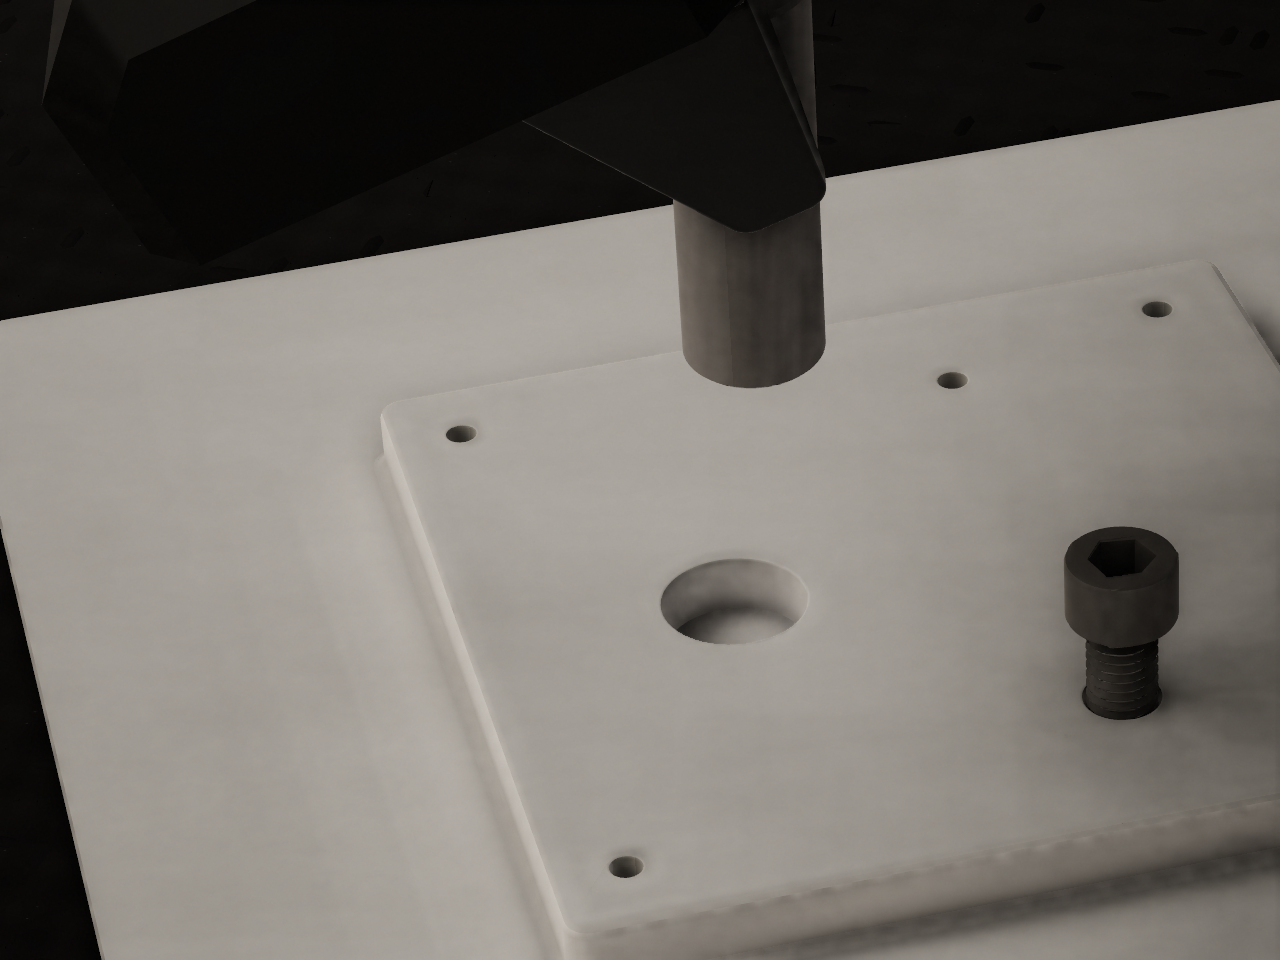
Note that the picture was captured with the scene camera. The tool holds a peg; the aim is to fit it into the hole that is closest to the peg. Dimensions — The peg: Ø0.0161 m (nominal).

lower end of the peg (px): [754, 347]
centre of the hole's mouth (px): [734, 600]
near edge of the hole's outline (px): [736, 643]
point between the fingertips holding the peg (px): [773, 153]
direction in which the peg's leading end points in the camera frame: [0.06, 0.78, 0.62]
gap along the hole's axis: 39 mm
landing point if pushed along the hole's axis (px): [769, 630]

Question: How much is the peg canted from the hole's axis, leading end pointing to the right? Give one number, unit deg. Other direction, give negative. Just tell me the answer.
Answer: 0

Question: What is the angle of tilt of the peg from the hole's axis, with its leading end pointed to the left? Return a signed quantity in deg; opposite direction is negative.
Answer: 0

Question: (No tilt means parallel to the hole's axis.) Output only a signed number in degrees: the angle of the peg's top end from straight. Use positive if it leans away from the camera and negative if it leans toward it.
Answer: -5

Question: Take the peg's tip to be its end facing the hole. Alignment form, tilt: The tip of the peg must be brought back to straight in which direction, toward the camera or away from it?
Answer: The tip must be brought back 5° toward the camera.

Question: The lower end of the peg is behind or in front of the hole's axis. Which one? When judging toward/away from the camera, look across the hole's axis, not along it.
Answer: in front
